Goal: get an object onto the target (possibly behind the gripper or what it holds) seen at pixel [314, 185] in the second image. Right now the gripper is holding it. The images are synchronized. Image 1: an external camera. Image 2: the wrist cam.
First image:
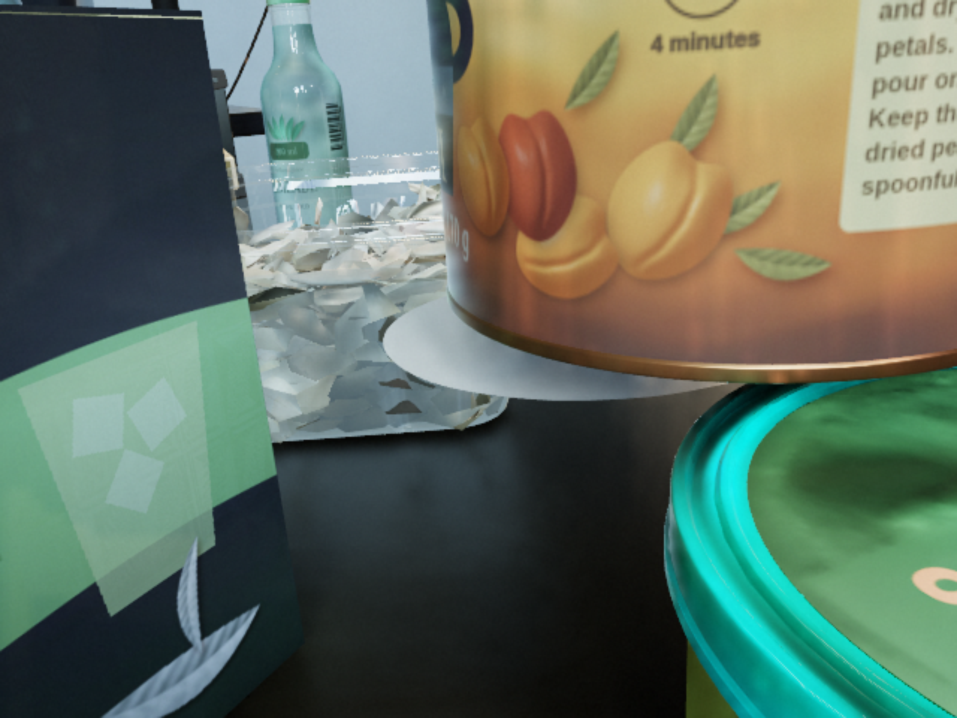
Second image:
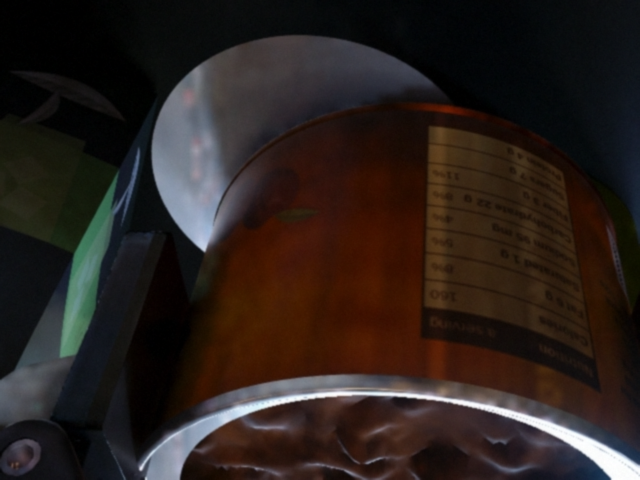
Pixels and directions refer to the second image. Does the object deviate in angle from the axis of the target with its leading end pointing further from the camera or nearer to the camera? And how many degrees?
Nearer, 1°
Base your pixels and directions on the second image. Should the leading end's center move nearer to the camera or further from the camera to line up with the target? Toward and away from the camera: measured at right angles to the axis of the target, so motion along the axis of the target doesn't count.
Nearer
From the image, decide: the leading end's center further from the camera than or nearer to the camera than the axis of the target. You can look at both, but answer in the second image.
Further
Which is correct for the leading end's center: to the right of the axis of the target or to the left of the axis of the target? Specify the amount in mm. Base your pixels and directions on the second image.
Right, 22 mm
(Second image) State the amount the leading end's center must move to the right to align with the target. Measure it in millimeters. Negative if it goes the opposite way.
-22
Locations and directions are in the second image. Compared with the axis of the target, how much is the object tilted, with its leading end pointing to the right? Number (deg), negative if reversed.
-1
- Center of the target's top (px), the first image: (587, 322)
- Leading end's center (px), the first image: (723, 279)
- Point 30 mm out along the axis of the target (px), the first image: (583, 146)
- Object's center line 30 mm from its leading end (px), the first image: (732, 71)
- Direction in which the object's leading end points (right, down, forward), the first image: [0.06, 0.94, 0.35]
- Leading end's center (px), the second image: (407, 266)
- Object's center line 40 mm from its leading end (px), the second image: (399, 429)
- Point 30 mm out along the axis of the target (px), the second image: (293, 286)
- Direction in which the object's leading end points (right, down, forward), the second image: [0.12, -0.70, 0.70]
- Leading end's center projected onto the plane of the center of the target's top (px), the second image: (409, 234)
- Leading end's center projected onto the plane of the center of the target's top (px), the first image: (721, 342)
